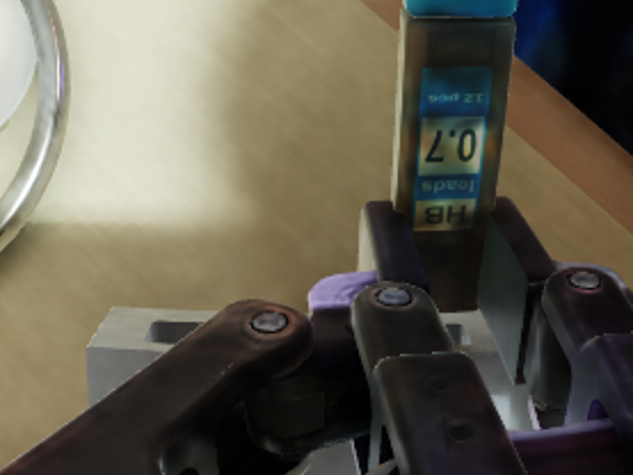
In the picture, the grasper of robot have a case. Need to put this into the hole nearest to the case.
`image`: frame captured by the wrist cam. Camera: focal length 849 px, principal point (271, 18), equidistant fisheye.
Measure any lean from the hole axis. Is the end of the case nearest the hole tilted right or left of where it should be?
left

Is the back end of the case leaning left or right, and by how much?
Right, 2°

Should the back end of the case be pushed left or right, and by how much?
Left, 2°

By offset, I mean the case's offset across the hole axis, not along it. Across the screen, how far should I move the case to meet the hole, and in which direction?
3 mm to the left

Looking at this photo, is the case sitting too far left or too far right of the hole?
It's sitting too far right.

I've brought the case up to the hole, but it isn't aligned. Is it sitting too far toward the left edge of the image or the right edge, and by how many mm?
The right edge, 3 mm

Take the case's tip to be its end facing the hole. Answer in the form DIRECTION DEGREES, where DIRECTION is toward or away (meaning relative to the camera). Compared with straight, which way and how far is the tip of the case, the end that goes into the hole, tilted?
away 21

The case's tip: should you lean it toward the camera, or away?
toward

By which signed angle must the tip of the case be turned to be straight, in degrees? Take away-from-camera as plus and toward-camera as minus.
-21°
